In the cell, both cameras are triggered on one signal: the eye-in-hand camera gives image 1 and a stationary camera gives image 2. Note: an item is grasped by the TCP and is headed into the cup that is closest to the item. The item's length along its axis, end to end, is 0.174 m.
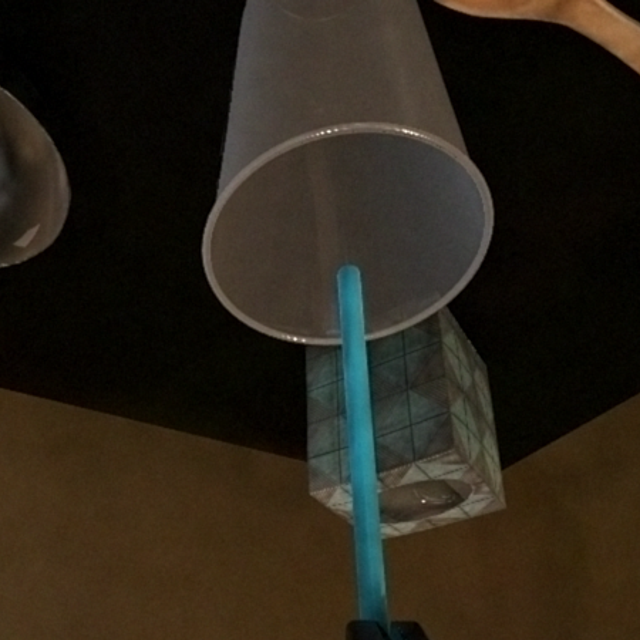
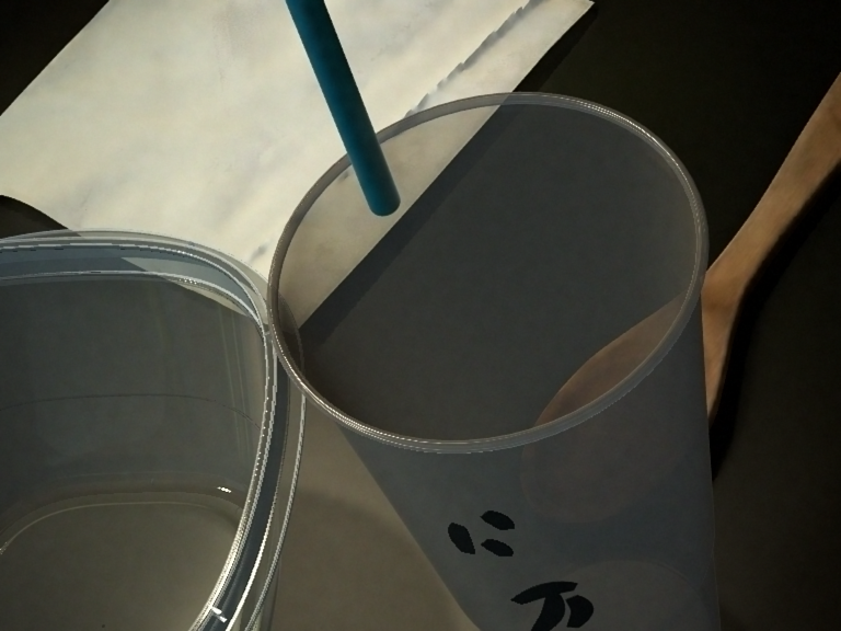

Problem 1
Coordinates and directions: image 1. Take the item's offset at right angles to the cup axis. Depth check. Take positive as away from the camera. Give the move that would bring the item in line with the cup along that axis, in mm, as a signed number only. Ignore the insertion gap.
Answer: +15.9

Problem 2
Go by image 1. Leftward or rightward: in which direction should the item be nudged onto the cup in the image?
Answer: Leftward

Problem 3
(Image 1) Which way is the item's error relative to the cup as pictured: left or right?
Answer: Right

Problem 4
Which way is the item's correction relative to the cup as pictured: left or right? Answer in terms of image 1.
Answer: Left
